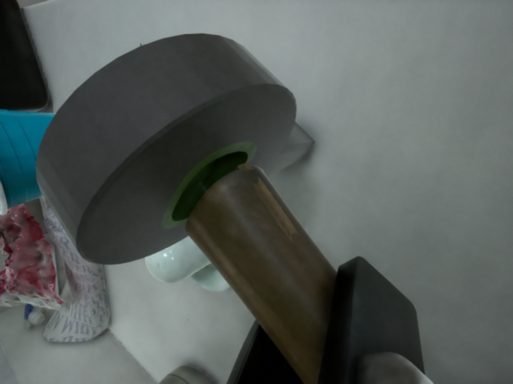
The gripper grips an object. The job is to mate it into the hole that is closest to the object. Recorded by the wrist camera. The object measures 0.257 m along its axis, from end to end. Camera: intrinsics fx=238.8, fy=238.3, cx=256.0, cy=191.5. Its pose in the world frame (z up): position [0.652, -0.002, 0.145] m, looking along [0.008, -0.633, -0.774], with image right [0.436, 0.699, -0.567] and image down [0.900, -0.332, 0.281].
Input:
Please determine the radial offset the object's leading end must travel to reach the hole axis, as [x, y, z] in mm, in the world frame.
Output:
[0.9, -2.4, -1.6]
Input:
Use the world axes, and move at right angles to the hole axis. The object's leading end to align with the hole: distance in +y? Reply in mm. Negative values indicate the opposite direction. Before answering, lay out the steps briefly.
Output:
Move right ≈ -0.6 mm, along [-0.24, 0.66, -0.71]
Move away from the camera ≈ 3.0 mm, along [0.24, -0.67, -0.70]
y: -0.6 × 0.66 + 3.0 × -0.67 = -2.4 mm
Final answer: -2.4
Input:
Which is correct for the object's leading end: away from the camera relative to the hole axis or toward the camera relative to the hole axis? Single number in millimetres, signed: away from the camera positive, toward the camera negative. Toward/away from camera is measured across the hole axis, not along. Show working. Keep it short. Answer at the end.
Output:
Leading end at (219, 196), hole at (210, 188)
Gap along the axis ≈ 5.3 mm
Pushed straight in, it lands at (210, 184)
Its miss has a component of 2.9 px toward the camera
Scale that way ≈ 0.97 px/mm
Offset = 2.9 / 0.97 = 3.0 mm
Final answer: -3.0
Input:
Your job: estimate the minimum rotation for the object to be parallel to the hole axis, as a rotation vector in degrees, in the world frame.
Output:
[0, 1, 1]
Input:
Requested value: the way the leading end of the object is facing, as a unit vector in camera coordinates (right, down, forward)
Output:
[-0.63, -0.75, 0.21]
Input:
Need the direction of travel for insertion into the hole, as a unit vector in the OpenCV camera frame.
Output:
[-0.65, -0.74, 0.21]
